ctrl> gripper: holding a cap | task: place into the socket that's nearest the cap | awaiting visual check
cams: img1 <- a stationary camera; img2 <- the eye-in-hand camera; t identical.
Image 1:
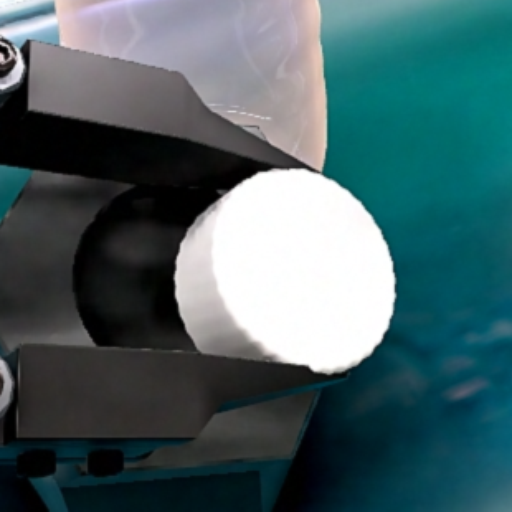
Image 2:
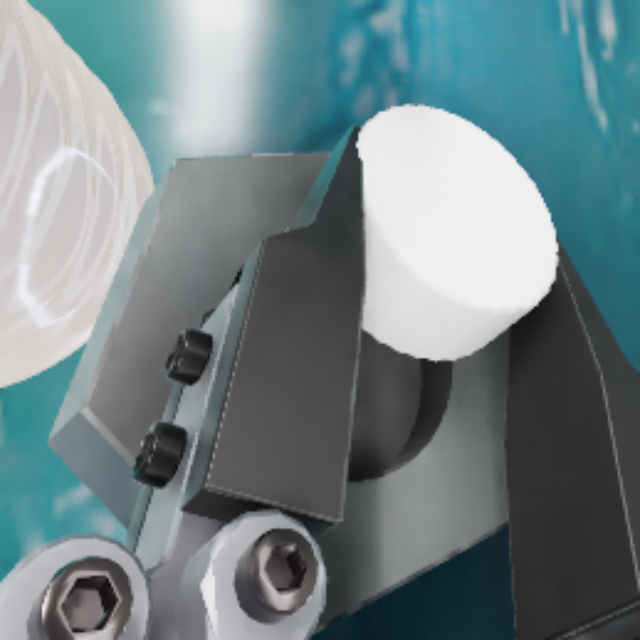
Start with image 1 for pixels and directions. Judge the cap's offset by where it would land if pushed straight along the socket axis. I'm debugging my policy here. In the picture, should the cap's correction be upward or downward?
Upward
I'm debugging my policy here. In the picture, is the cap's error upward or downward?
Downward
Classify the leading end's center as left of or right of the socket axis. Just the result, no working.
Right
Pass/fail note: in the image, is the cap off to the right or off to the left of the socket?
Off to the right
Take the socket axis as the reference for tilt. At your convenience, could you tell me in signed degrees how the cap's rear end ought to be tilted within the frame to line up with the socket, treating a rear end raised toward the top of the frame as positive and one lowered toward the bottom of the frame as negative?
-2°
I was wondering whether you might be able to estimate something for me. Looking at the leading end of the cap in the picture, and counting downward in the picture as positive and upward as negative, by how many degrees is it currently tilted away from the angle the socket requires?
+2°
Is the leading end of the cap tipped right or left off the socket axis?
Left
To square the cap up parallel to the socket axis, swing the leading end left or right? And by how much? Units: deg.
Right, 8 degrees
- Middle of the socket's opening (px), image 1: (180, 280)
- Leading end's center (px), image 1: (267, 290)
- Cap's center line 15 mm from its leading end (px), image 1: (310, 265)
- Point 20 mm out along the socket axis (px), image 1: (215, 246)
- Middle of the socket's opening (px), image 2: (347, 340)
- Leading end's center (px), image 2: (410, 250)
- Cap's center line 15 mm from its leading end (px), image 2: (465, 198)
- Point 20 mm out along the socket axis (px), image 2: (420, 291)
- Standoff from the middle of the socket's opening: 8 mm
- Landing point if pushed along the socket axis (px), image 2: (383, 271)
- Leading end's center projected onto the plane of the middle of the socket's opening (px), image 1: (250, 303)
